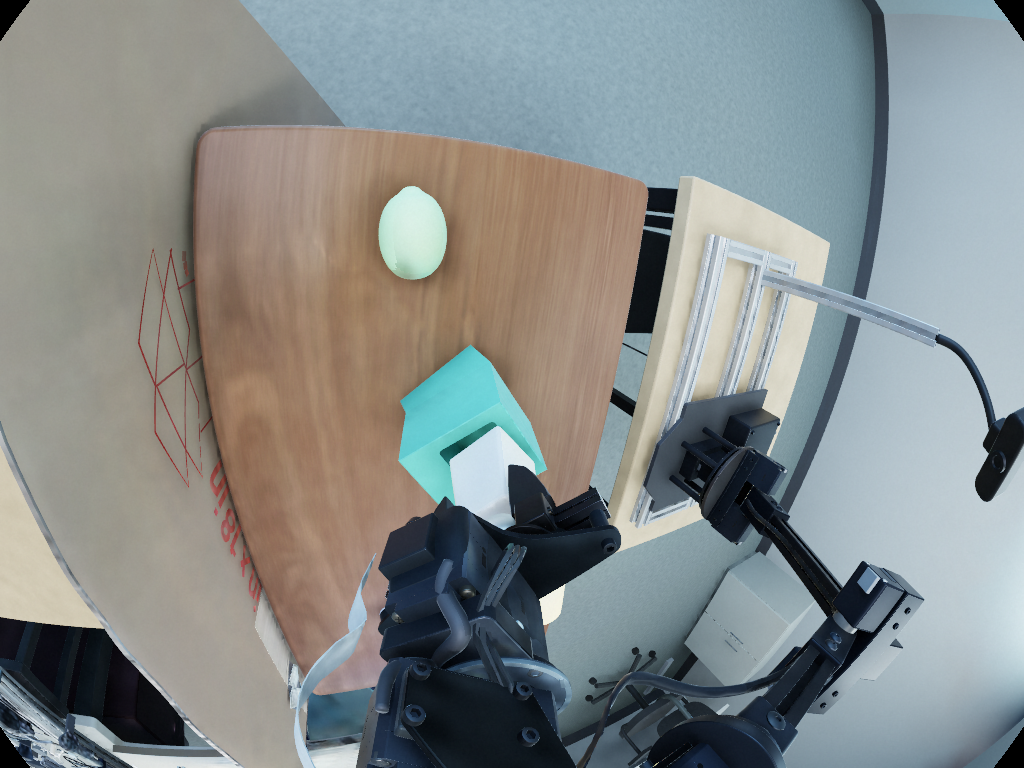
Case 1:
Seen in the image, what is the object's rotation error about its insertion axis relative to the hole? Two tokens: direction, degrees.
anticlockwise 8

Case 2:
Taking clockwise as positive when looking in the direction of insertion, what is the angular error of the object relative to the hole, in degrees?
-8°

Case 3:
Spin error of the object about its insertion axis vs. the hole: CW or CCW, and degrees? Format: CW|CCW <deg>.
CCW 8

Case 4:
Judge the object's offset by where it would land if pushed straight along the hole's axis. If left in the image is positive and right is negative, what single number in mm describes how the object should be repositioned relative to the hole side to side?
+5.6 mm

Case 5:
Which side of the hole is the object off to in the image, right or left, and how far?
Right, 5.6 mm

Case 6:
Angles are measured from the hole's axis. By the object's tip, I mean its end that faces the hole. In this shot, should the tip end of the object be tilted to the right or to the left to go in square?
It should be tilted to the left.

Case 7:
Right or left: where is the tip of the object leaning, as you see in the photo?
right

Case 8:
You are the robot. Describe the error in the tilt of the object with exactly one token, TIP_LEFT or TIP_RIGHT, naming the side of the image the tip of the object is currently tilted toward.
TIP_RIGHT

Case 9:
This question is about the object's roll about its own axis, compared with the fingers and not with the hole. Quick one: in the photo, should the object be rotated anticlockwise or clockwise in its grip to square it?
It should be rotated clockwise in its grip.
